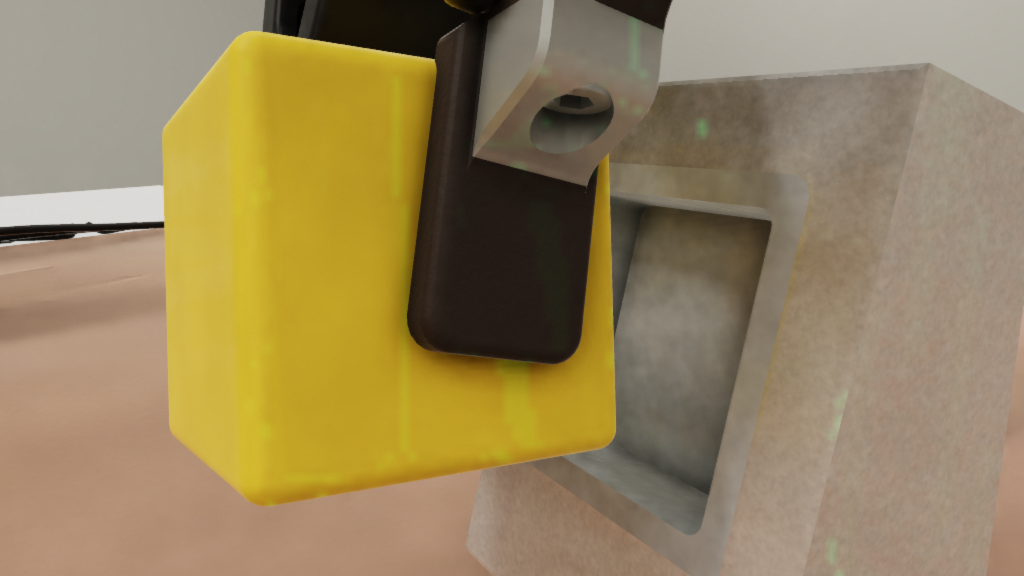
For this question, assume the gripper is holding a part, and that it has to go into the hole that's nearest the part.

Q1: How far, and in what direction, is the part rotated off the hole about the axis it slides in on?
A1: 11 degrees counterclockwise
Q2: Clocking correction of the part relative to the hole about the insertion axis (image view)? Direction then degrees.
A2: CW 11 deg
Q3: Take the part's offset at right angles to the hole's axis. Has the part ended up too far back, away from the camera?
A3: Yes
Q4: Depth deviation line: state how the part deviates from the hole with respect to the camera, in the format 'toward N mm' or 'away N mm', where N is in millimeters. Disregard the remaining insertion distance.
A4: away 1.4 mm
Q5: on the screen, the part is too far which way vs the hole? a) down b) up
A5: b
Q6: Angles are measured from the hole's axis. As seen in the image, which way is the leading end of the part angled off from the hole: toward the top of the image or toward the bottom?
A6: top
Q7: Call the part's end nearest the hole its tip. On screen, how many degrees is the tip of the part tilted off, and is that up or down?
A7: 8°, up
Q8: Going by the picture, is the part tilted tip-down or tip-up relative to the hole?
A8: tip-up
